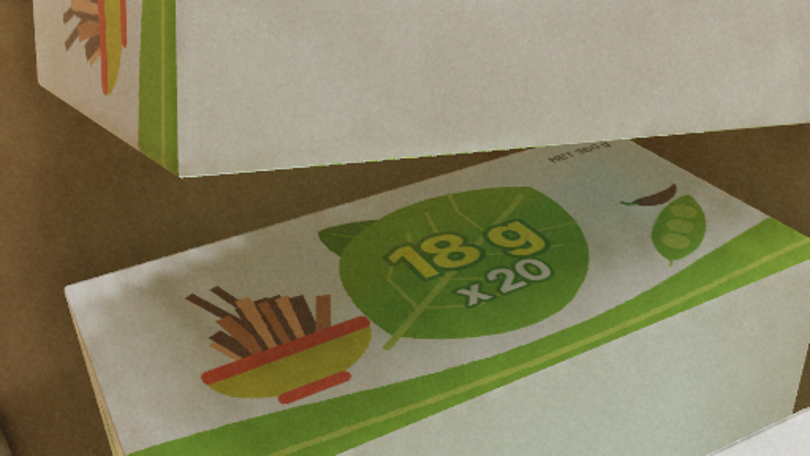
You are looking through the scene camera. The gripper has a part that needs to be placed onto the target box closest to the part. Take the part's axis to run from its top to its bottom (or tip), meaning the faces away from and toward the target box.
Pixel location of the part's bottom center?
(469, 107)
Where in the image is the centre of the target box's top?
(446, 264)
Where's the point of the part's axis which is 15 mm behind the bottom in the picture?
(475, 26)
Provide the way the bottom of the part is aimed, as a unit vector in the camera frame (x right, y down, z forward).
[-0.06, 0.95, 0.29]
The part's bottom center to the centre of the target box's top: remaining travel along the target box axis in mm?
31.8 mm
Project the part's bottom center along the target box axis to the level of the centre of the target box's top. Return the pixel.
(470, 249)
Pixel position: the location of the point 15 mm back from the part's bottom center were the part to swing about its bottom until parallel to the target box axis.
(468, 30)
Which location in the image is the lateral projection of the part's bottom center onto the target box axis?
(442, 120)
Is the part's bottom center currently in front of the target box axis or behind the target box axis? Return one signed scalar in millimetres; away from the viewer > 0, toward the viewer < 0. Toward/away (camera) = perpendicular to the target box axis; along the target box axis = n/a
5.7
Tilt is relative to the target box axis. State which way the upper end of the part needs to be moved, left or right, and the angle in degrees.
Left, 5.4 degrees
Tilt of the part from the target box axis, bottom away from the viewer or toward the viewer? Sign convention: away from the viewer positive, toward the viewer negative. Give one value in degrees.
-14.4
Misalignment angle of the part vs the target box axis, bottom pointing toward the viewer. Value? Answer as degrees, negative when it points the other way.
14.4
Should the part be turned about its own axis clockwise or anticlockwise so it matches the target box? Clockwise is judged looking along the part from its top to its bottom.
clockwise
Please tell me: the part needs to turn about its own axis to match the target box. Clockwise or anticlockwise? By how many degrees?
clockwise, 5.2 degrees
